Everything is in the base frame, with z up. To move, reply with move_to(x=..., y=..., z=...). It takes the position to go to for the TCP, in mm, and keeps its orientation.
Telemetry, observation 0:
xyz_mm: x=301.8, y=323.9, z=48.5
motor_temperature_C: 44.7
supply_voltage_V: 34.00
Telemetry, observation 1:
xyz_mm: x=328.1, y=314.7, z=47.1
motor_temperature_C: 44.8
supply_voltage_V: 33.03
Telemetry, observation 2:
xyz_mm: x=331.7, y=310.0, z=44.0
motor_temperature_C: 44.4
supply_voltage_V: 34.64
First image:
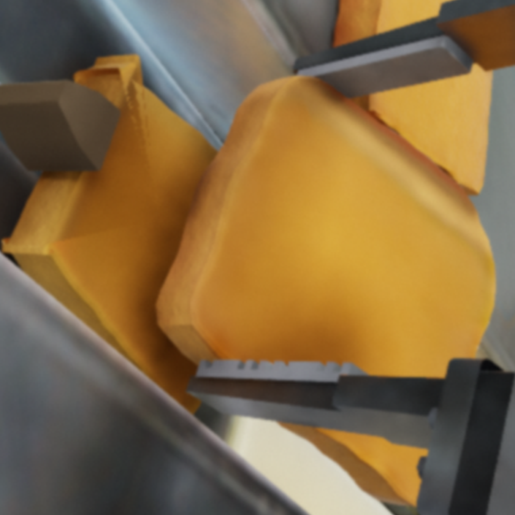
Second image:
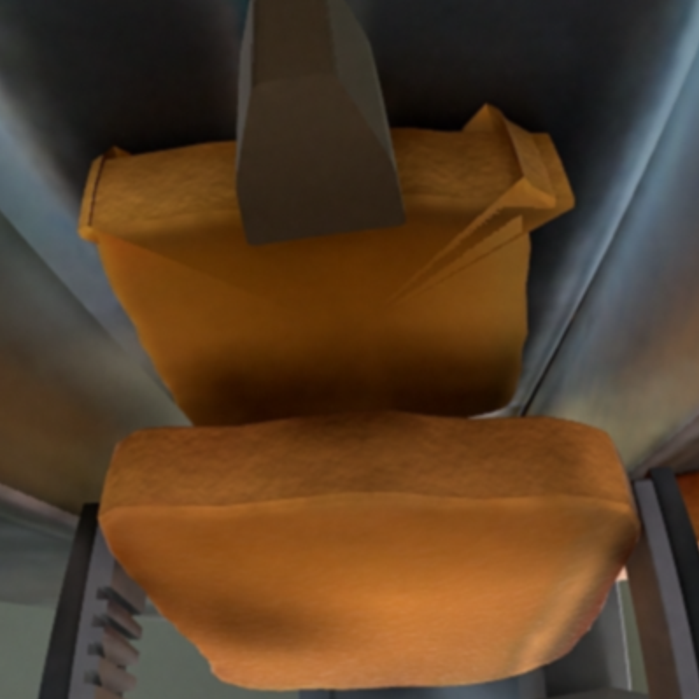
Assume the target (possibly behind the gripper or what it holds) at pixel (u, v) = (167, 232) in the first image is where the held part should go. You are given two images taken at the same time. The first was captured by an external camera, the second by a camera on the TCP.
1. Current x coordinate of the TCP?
331.7 mm
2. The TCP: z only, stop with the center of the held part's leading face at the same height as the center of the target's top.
move_to(x=331.7, y=310.0, z=13.2)
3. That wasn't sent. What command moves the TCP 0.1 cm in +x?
move_to(x=332.7, y=310.0, z=44.0)
